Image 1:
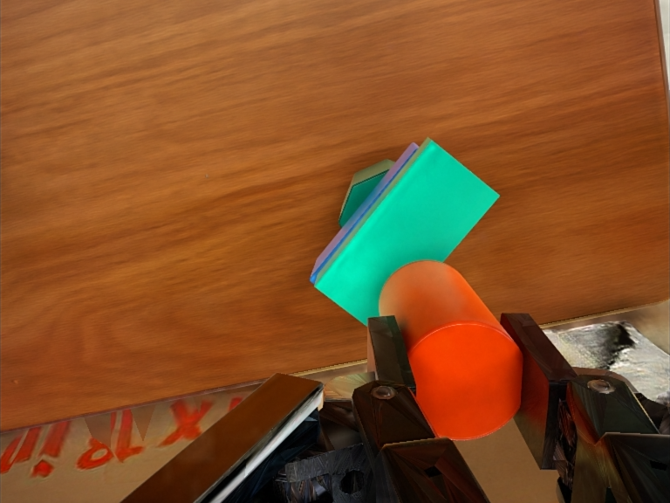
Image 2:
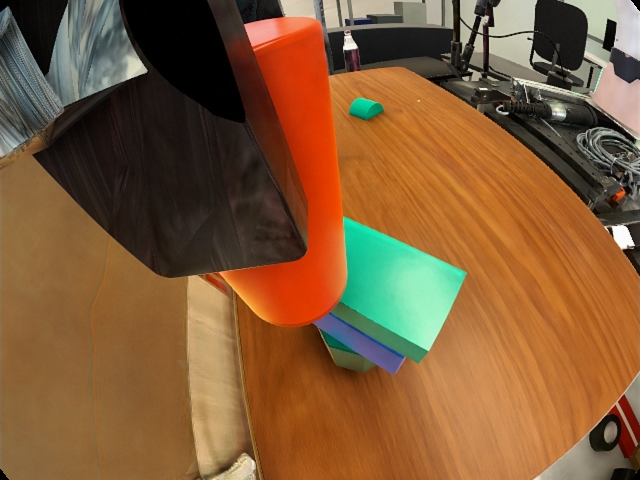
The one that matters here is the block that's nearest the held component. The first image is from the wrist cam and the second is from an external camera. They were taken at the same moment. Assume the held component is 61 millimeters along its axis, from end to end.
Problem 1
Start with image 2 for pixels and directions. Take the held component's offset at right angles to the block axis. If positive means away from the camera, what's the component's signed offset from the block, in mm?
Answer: -4 mm
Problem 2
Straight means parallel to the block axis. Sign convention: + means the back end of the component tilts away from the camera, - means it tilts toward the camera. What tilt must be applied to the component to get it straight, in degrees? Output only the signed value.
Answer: +3
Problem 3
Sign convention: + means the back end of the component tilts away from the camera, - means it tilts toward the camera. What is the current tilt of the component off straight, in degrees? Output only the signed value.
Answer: -3
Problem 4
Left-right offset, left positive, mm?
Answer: 20 mm
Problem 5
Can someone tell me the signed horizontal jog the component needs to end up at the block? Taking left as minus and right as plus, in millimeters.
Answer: +20 mm
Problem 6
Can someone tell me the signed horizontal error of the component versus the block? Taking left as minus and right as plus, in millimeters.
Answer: -20 mm
